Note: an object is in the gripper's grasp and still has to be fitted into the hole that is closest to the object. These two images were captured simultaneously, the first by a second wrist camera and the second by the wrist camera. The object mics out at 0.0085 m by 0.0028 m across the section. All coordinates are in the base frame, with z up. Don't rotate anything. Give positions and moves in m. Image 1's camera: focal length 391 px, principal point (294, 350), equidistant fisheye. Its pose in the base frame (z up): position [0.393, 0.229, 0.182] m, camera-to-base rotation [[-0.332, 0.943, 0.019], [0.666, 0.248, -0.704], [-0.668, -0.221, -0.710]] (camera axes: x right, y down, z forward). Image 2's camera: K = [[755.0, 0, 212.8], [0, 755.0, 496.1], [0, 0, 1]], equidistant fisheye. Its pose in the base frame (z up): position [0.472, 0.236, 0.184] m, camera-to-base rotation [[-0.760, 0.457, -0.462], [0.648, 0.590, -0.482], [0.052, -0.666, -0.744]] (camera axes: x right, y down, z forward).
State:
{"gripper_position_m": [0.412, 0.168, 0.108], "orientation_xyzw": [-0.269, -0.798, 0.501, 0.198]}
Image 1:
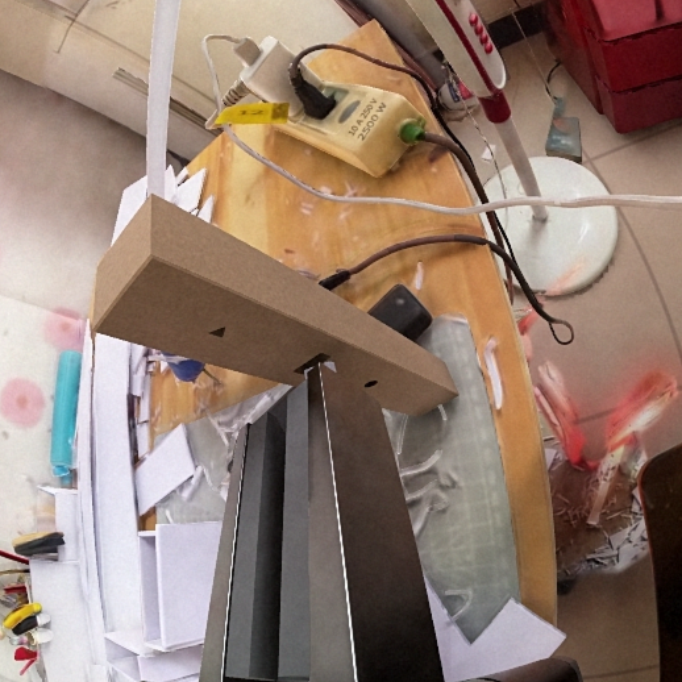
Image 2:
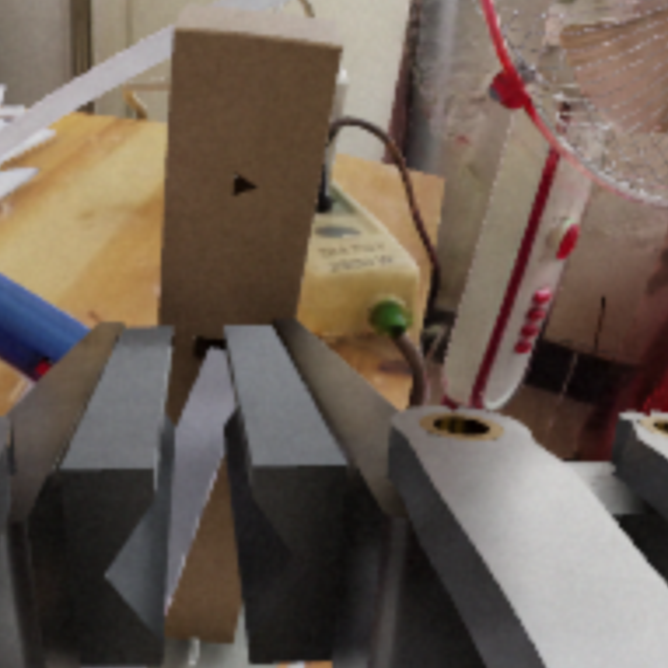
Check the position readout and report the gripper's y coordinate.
0.168
